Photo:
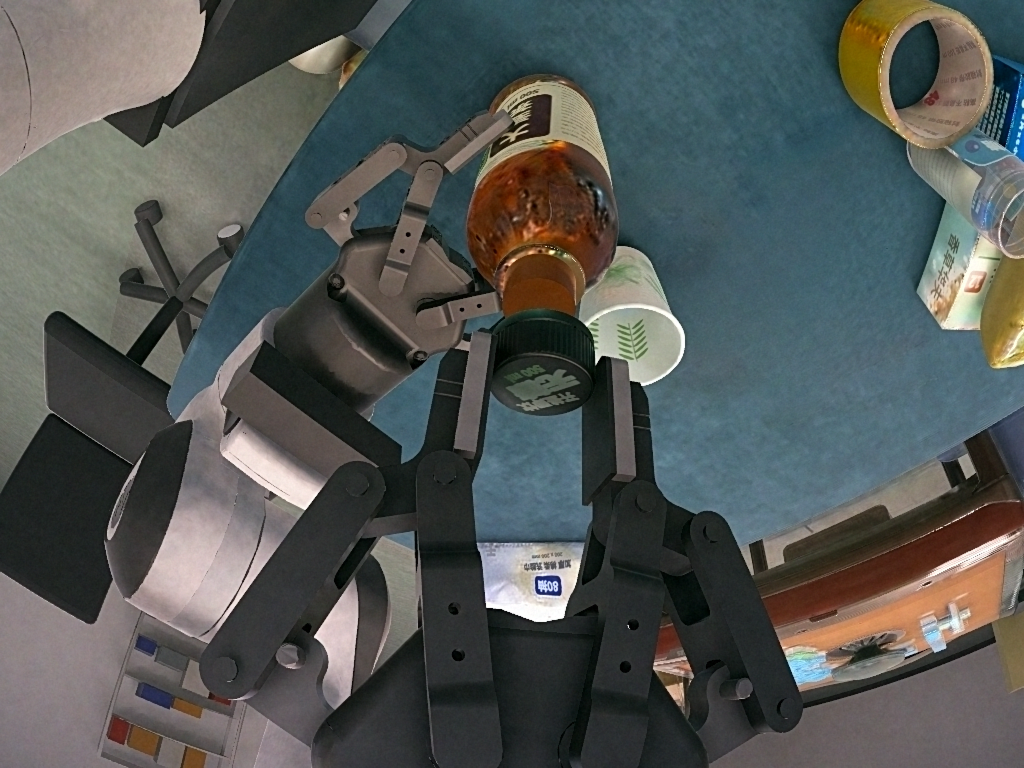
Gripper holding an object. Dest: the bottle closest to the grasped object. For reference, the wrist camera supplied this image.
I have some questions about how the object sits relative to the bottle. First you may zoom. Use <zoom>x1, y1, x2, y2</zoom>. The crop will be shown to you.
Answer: <zoom>450, 250, 670, 470</zoom>
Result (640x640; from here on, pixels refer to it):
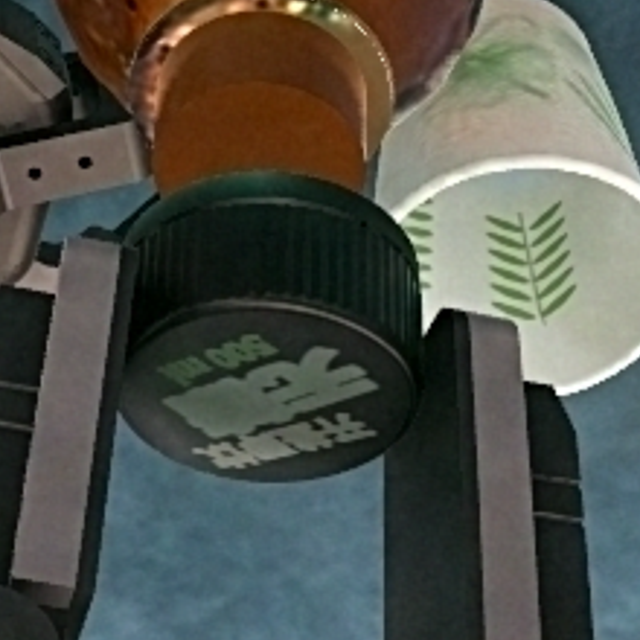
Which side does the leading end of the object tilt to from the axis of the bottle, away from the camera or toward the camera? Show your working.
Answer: Leading end at [269, 274]
10 mm back along its center line: [265, 352]
If it were straight, that would be at [264, 343]
The difference has a component of 9.6 px away from the camera
At about 7.31 px/mm, that's 9.6 / 7.31 = 1.3 mm
Its tail end leans asin(1.3 / 10) = 7° that way, so its leading end points toward the camera
So: toward
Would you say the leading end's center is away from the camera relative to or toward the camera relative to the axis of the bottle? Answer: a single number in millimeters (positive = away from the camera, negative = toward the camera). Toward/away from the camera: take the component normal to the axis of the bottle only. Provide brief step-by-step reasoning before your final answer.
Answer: Leading end at [269, 274], bottle at [258, 170]
Gap along the axis ≈ 24.5 mm
Pushed straight on, it lands at [278, 132]
Its miss has a component of 39.4 px toward the camera
Scale that way ≈ 6.89 px/mm
Offset = 39.4 / 6.89 = 5.7 mm
So: -5.7
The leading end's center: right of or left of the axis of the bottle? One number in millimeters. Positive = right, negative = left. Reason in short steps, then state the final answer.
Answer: Leading end at [269, 274], bottle at [258, 170]
Gap along the axis ≈ 24.5 mm
Pushed straight on, it lands at [278, 132]
Its miss has a component of 16.8 px right
Scale that way ≈ 8.68 px/mm
Offset = 16.8 / 8.68 = 1.9 mm
So: 1.9
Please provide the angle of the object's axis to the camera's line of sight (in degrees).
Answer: 49°
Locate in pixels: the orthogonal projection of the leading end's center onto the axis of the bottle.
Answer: [247, 314]
